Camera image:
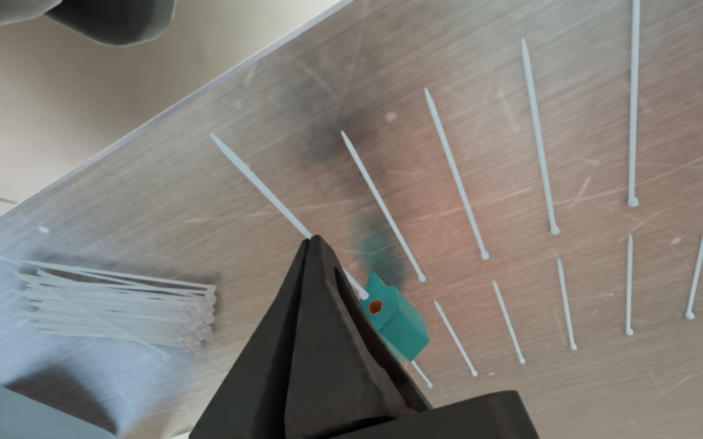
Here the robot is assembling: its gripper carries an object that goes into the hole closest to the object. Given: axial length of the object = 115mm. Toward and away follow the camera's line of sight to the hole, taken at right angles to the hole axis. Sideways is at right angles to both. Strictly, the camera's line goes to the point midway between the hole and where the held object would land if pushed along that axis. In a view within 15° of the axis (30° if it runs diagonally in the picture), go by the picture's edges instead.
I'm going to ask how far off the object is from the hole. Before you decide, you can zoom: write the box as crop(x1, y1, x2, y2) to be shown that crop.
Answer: crop(320, 260, 420, 360)
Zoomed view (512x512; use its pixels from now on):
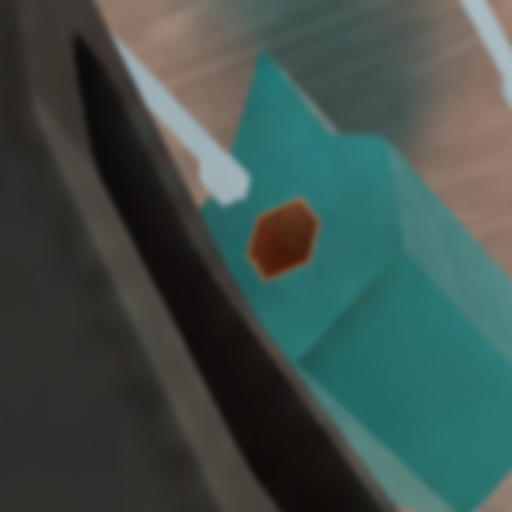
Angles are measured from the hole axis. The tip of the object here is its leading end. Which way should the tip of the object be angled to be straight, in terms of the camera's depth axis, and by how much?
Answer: Toward the camera, 16°
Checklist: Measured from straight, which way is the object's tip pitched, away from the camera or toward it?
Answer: The tip is pitched 16° away from the camera.
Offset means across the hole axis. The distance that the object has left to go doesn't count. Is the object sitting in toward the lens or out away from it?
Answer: in
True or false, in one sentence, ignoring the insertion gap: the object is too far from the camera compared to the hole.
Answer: False, it is not too far from the camera.
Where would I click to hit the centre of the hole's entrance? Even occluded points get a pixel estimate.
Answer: (283, 238)
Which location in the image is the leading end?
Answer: (235, 189)
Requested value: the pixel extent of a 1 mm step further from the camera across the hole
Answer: 6.4
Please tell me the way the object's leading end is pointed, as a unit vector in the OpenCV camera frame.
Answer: [0.41, 0.57, 0.71]
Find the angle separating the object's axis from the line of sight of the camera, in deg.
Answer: 32
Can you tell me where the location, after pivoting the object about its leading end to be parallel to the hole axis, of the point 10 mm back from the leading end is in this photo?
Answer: (183, 137)
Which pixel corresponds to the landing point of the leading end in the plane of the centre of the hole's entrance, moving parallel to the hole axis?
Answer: (299, 253)
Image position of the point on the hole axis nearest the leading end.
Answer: (219, 175)
